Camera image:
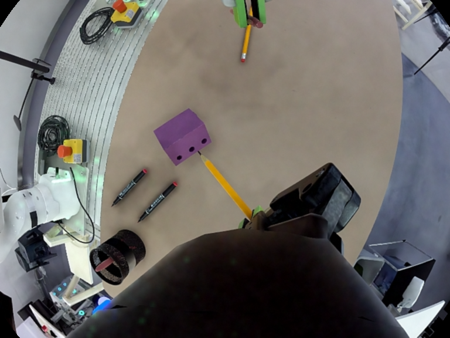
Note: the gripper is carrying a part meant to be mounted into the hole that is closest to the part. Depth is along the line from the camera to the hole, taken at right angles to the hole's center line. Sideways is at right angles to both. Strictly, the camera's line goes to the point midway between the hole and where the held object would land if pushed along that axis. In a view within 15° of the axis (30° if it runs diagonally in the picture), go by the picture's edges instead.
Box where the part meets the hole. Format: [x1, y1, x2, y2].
[160, 100, 260, 200]
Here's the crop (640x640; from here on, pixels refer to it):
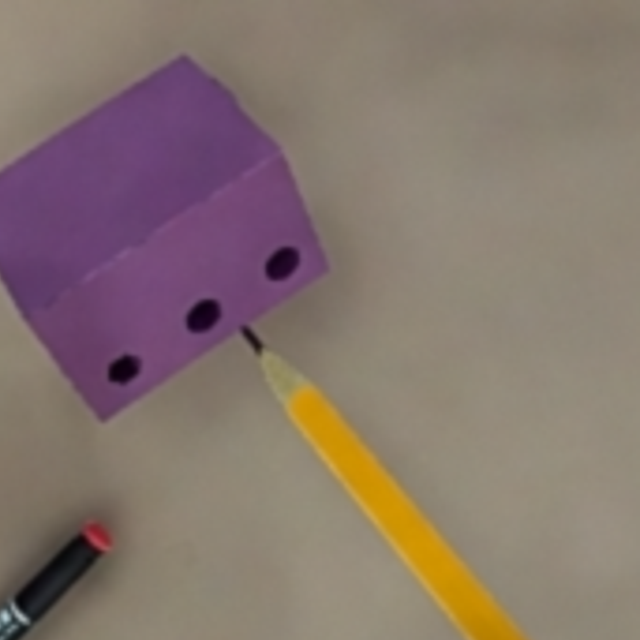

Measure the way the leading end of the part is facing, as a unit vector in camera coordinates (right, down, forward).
[-0.55, -0.62, 0.56]

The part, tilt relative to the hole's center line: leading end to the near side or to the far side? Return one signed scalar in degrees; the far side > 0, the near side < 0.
1

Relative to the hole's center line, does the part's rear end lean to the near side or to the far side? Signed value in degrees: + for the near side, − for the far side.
1

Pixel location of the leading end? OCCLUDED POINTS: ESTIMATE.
(242, 327)

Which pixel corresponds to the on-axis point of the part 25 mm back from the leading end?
(300, 399)

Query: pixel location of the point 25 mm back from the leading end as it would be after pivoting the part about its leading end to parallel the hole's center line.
(301, 401)

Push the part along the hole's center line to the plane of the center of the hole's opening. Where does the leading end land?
(218, 297)

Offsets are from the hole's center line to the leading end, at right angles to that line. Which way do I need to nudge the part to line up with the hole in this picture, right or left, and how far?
Left, 5.0 mm

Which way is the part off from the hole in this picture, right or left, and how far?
Right, 5.0 mm
